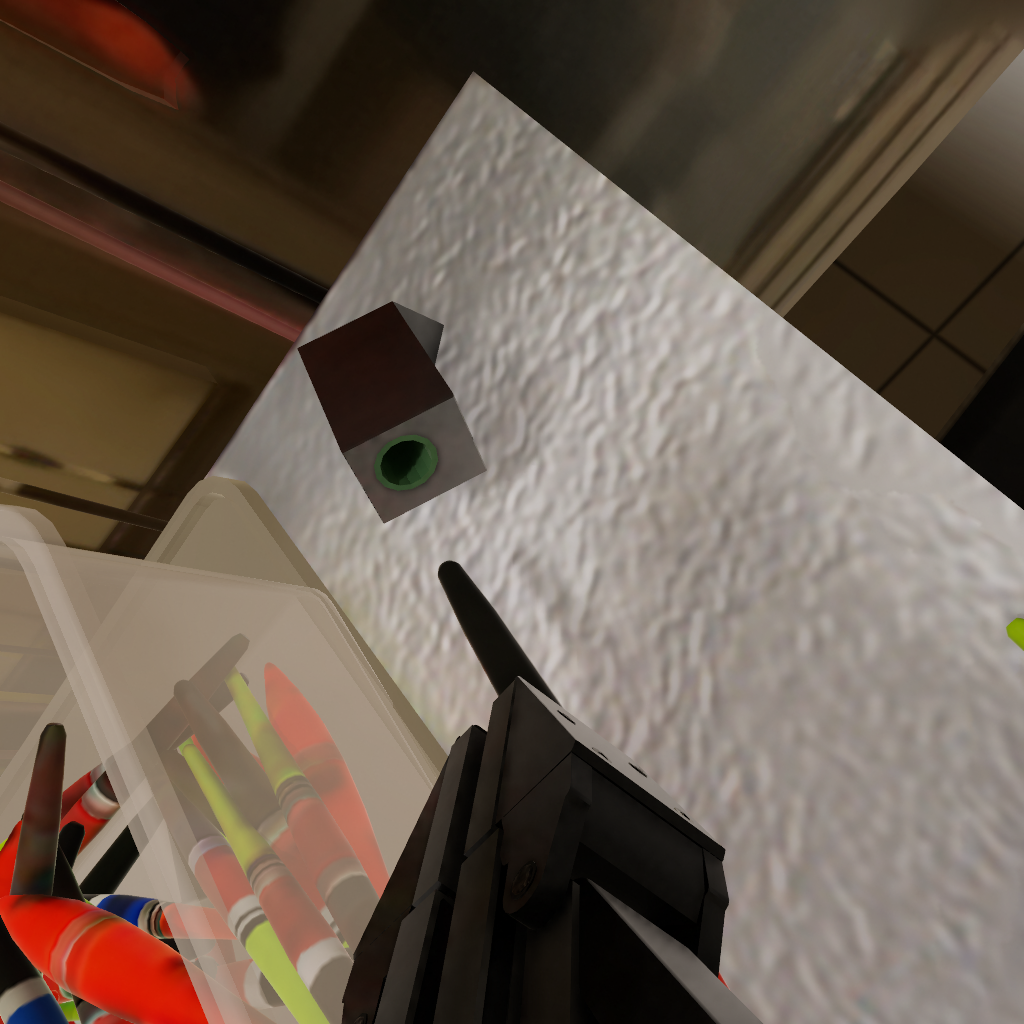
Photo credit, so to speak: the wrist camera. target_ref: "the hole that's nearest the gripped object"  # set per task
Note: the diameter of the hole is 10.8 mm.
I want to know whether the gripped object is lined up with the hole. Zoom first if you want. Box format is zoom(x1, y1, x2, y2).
zoom(280, 400, 610, 730)
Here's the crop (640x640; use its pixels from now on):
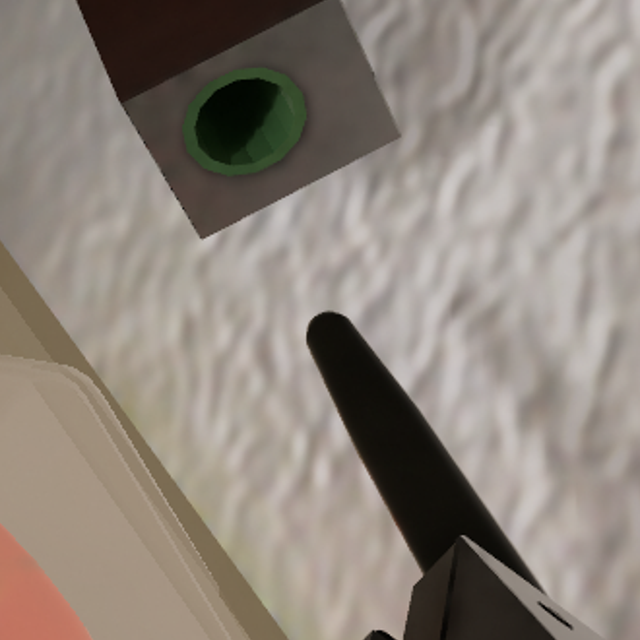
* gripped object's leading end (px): (321, 321)
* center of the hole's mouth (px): (245, 122)
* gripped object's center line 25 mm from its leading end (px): (435, 505)
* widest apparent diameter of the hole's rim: 104 px
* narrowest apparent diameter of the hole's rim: 82 px
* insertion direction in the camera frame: [-0.36, -0.58, 0.73]
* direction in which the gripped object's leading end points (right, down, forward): [-0.49, -0.70, 0.52]
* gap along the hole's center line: 11.2 mm
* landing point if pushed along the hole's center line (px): (290, 259)
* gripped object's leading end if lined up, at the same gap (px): (276, 183)

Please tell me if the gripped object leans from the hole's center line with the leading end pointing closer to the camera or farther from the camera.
closer

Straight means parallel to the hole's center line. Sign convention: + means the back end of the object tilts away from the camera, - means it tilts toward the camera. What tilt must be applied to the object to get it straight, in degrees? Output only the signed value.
-15

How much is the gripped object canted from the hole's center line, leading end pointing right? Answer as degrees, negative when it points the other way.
-4

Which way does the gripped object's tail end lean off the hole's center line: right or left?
right

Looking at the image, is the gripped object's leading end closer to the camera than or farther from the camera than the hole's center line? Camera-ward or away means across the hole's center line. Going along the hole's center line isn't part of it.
farther
